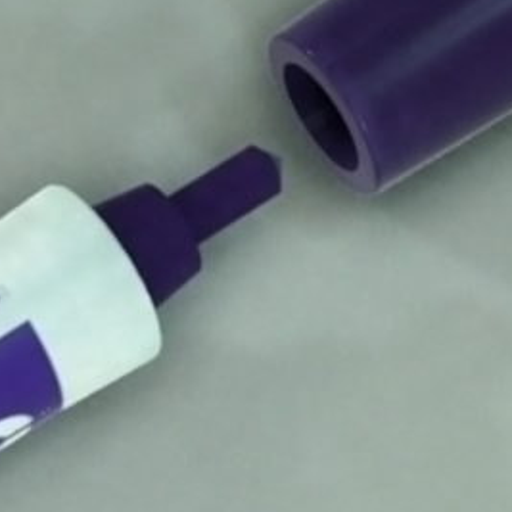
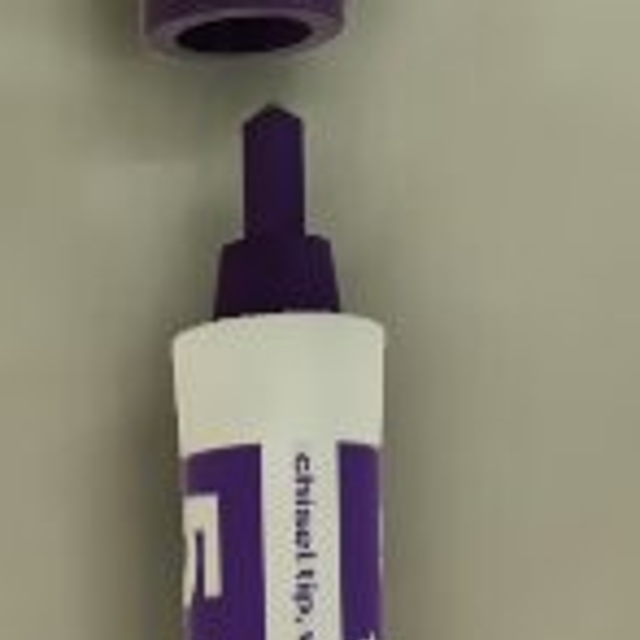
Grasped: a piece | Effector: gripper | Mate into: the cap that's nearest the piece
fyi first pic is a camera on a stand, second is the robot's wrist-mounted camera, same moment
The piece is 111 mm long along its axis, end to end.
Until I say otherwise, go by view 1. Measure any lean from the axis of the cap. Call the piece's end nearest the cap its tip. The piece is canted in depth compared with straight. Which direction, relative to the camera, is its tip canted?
Away from the camera
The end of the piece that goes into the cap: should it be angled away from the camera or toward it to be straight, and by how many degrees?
Toward the camera, 4°
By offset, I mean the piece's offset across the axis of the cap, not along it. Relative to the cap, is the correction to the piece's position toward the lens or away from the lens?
Away from the lens
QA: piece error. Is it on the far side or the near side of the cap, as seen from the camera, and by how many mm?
Near side, 3 mm
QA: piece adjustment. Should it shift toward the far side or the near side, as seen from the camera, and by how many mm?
Far side, 3 mm
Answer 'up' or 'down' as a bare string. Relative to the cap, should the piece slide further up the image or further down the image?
up
